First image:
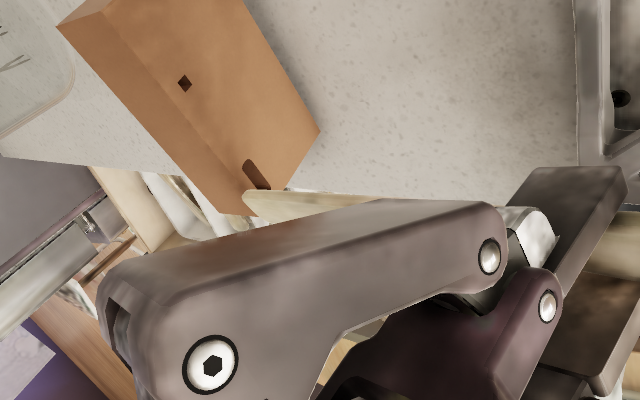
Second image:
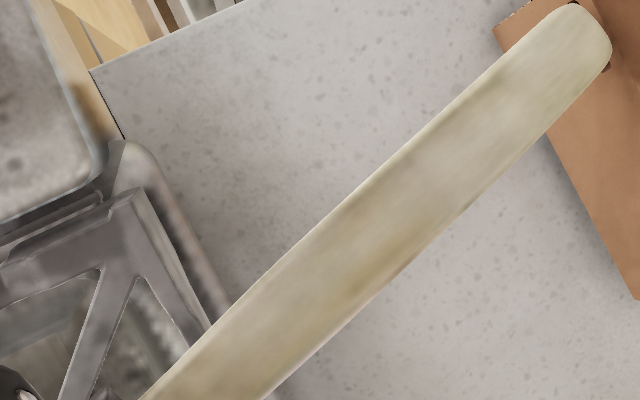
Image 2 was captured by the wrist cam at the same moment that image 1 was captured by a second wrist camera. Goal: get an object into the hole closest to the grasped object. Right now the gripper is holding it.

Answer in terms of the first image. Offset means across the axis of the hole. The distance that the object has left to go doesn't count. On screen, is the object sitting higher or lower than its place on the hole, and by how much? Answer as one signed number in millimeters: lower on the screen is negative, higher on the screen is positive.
-14.5 mm
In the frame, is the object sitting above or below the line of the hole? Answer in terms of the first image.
Below
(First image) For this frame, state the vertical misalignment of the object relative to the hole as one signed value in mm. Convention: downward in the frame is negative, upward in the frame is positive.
-14.5 mm
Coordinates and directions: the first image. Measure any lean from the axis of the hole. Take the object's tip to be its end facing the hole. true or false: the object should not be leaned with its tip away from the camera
true
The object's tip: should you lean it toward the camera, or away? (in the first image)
toward
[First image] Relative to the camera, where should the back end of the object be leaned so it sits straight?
Away from the camera
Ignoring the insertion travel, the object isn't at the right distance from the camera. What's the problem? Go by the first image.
It's too close to the camera.
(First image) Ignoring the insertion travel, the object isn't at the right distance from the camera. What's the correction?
Move it farther from the camera.
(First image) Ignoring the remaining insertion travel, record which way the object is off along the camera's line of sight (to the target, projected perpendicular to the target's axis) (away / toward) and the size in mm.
Toward, 8.0 mm
